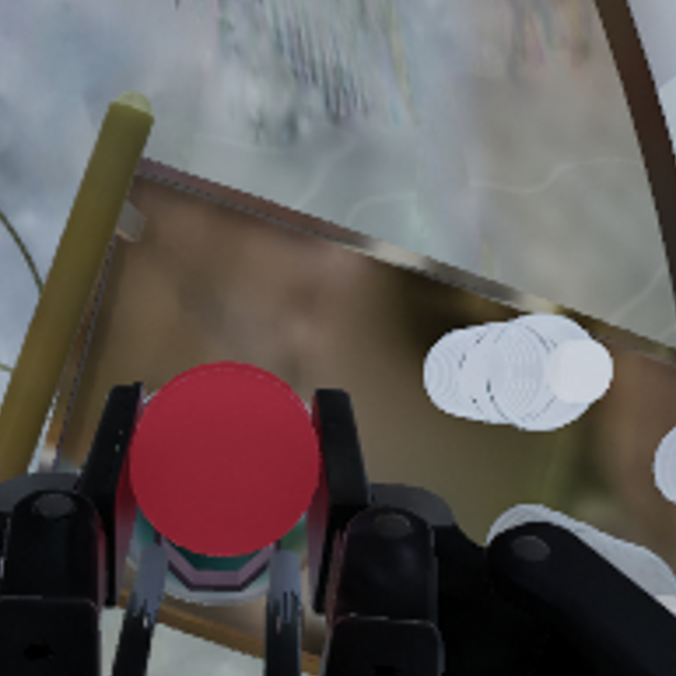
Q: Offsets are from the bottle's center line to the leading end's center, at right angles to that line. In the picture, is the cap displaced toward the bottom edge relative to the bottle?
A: No

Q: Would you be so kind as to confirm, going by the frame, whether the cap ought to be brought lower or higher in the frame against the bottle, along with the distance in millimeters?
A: Lower, 16.0 mm

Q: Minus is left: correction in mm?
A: -1.2 mm
